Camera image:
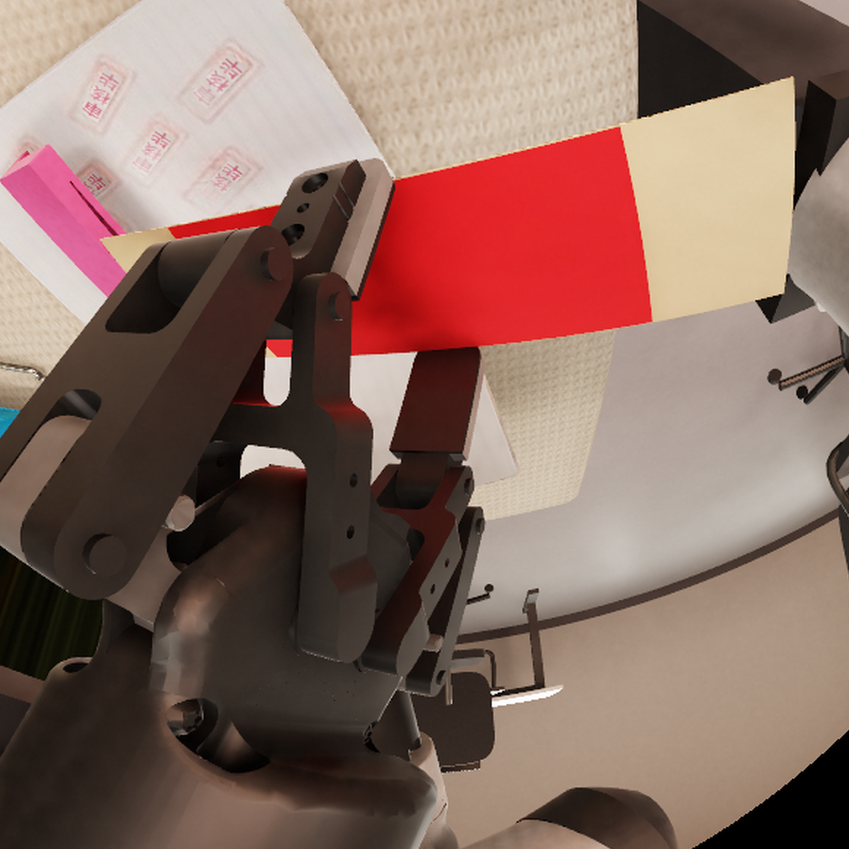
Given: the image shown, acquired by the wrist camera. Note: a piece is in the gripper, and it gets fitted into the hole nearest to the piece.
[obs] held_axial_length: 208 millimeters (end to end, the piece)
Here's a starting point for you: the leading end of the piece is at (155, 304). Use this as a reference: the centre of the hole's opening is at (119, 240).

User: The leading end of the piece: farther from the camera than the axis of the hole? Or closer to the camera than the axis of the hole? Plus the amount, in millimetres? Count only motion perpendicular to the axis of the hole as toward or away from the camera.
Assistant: 12.7 mm closer
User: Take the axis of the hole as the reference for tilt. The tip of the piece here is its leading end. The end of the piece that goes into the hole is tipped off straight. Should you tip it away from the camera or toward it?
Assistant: away
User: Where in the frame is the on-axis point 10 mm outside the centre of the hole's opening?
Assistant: (131, 237)
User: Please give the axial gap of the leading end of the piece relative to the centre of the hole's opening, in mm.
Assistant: 37.9
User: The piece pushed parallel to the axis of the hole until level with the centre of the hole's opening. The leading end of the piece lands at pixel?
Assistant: (105, 306)
